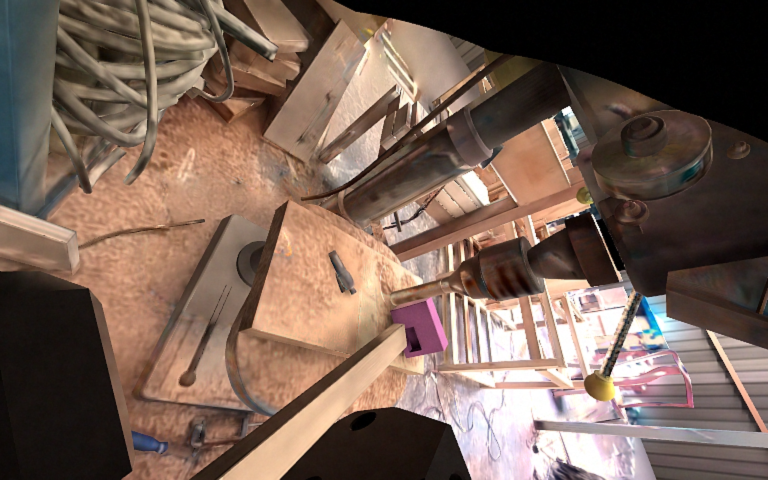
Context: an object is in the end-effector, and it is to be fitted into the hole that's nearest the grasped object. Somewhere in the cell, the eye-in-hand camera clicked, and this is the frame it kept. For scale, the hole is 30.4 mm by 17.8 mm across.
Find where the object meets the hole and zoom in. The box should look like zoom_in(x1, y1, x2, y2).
zoom_in(350, 280, 450, 380)
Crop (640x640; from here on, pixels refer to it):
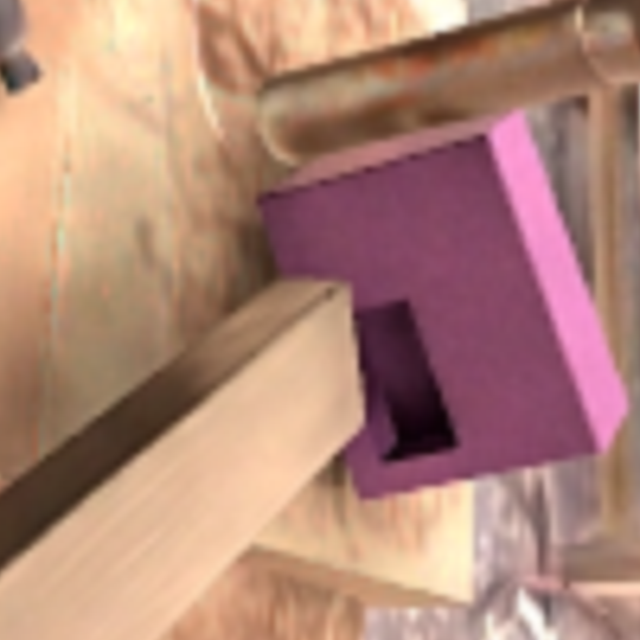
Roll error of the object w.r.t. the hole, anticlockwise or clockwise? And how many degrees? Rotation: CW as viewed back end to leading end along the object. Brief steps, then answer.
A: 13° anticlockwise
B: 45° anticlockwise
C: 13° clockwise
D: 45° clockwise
Across its leading end, its midline runs from (312, 278) to (330, 422)
Matched to the hole, that would run from (297, 280) to (345, 420)
So it's rolled about 13° clockwise
So: C
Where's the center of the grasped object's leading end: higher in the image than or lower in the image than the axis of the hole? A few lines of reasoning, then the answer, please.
Leading end at (321, 350), hole at (393, 382)
Gap along the axis ≈ 18.6 mm
Pushed straight in, it lands at (355, 318)
Its miss has a component of 56.7 px toward the top of the picture
Scale that way ≈ 4.88 px/mm
Offset = 56.7 / 4.88 = 11.6 mm
So: higher
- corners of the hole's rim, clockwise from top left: (329, 318), (407, 298), (459, 448), (380, 464)
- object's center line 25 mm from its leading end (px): (268, 397)
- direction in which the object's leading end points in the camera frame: [0.43, -0.04, 0.90]
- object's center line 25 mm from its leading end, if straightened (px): (271, 397)
